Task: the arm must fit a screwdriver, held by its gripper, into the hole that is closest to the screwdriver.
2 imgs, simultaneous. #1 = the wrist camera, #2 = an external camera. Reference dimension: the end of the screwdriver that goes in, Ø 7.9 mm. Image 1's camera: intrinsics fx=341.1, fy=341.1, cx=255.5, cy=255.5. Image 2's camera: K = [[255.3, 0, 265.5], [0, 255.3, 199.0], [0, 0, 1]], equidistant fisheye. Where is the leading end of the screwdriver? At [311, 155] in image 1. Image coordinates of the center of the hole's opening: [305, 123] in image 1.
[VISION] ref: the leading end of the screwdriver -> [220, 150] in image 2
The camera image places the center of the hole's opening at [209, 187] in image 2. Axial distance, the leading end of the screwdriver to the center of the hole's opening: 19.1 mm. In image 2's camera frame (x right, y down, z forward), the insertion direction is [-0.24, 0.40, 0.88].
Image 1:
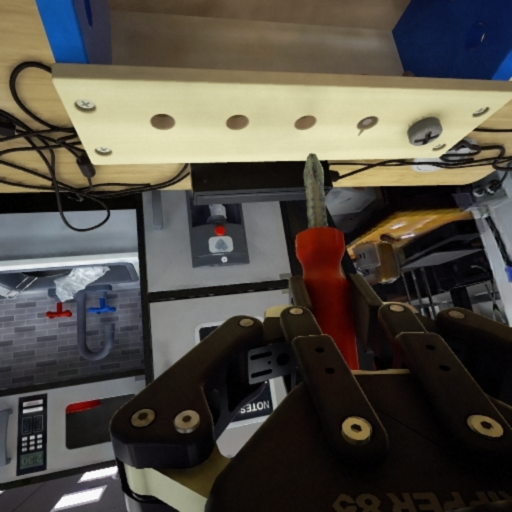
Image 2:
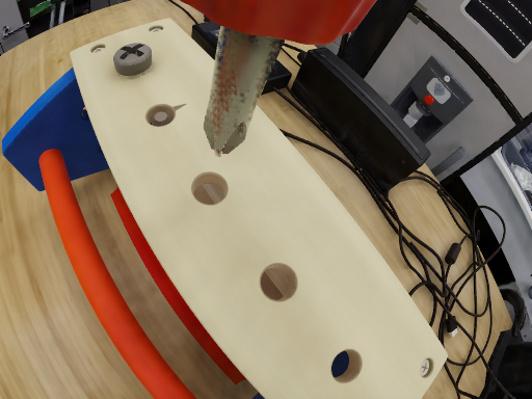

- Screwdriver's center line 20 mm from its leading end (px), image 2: [229, 112]
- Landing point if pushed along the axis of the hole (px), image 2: [215, 180]
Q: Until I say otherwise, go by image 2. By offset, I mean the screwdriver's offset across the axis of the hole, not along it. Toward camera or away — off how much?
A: 3.2 mm away from the camera.
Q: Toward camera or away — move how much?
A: 3.2 mm toward the camera.
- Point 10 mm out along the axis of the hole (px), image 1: [308, 137]
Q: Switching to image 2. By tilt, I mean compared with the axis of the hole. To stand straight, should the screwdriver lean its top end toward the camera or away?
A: away
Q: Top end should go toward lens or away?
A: away
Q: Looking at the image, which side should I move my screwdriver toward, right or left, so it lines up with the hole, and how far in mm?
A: Left, 1.7 mm
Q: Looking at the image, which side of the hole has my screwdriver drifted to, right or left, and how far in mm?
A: Right, 1.7 mm
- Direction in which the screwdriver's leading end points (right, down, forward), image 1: [-0.01, -0.93, 0.37]
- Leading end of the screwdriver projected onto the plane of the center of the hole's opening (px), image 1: [305, 126]
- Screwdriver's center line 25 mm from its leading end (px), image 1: [314, 192]
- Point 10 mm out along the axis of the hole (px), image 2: [211, 173]
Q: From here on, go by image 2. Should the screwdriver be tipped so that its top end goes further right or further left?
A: left
